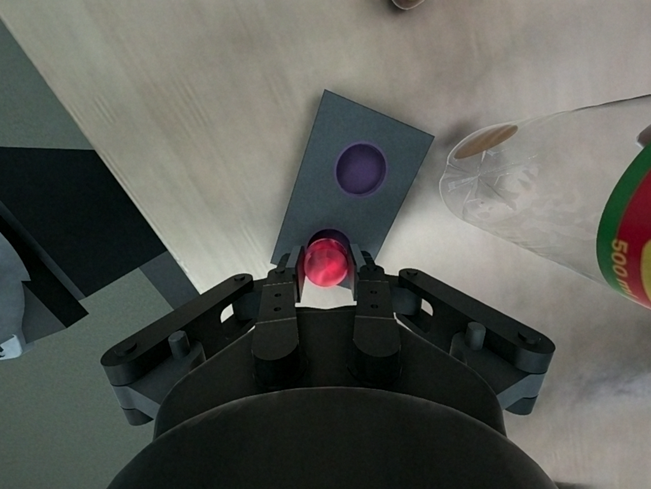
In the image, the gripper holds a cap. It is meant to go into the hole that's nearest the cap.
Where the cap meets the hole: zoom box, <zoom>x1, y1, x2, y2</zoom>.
<zoom>250, 200, 360, 310</zoom>
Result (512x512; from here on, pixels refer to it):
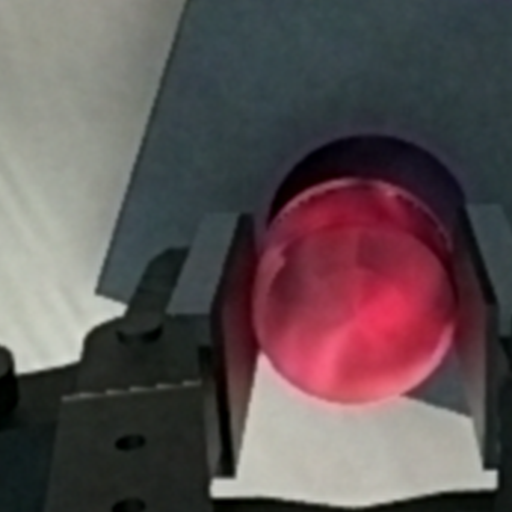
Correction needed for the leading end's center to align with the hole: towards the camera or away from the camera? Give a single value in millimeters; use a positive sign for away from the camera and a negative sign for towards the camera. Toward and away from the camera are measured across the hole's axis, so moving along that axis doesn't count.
-3.0
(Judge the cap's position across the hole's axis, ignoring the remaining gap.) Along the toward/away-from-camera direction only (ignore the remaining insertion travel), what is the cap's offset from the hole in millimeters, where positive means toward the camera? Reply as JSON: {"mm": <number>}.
{"mm": -3.0}
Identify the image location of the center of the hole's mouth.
[368, 233]
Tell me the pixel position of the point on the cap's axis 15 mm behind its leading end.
[355, 313]
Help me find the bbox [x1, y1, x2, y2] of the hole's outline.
[266, 135, 470, 326]
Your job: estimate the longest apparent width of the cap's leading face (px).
194 px
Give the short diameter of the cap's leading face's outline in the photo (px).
178 px
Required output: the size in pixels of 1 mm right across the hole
6.2
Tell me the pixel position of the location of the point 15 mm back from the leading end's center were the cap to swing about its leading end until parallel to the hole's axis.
[354, 313]
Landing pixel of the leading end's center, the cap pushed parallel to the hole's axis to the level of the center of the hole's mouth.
[355, 251]
